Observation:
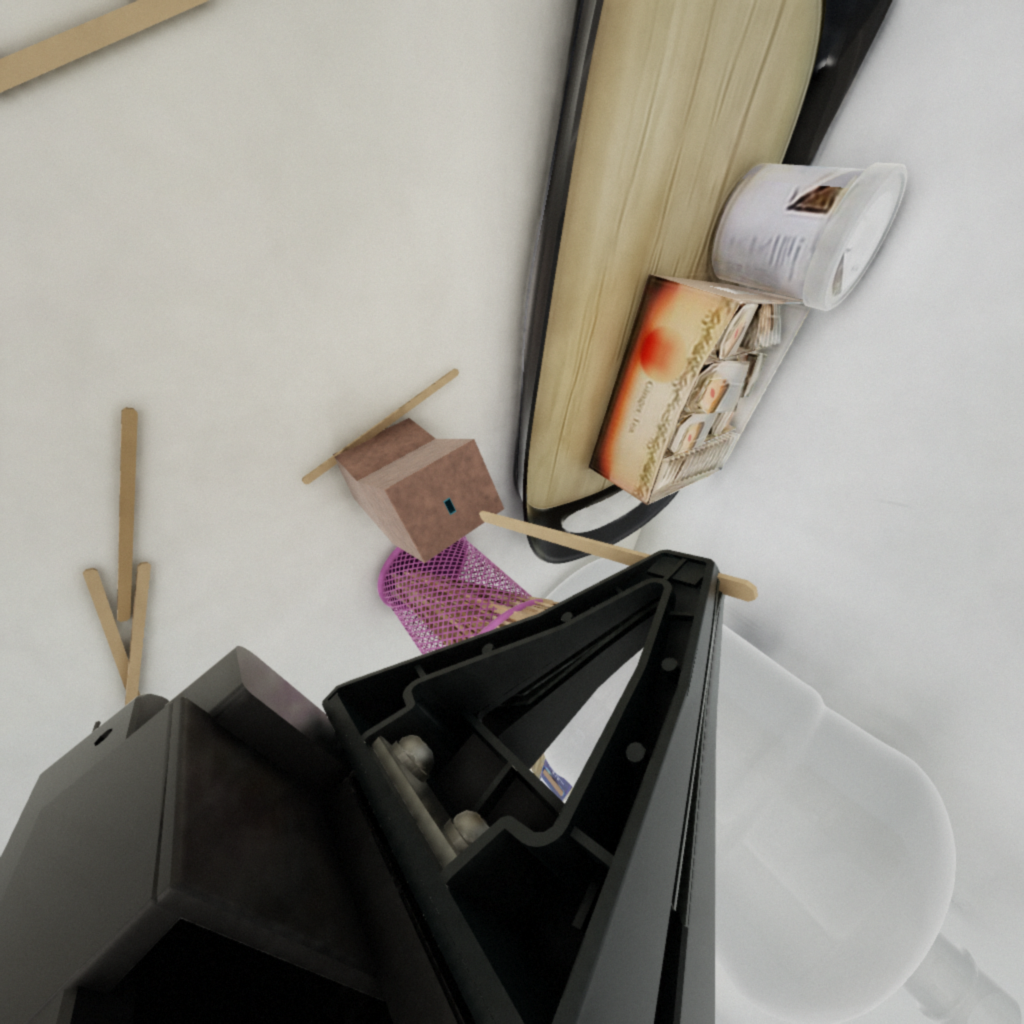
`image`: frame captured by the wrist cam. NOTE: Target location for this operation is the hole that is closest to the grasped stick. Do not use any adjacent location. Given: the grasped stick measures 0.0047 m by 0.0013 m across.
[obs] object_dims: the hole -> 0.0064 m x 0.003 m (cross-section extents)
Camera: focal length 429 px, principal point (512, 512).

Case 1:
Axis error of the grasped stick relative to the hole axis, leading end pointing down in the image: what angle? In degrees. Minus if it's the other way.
0

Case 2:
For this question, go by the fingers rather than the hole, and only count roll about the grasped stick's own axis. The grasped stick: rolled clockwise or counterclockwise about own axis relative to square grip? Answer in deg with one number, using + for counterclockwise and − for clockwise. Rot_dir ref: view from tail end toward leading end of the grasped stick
-8

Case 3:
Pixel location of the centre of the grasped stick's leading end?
(481, 515)

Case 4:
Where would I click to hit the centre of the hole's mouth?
(449, 506)

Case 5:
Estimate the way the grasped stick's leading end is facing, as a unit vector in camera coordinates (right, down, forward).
[-0.57, -0.14, 0.81]

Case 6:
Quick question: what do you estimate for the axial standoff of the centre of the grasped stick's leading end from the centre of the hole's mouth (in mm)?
29.9 mm

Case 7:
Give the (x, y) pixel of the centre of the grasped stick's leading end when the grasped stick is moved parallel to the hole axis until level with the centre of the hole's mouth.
(449, 506)

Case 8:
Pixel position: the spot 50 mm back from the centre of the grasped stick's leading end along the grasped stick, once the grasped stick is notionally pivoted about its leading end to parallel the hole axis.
(561, 539)
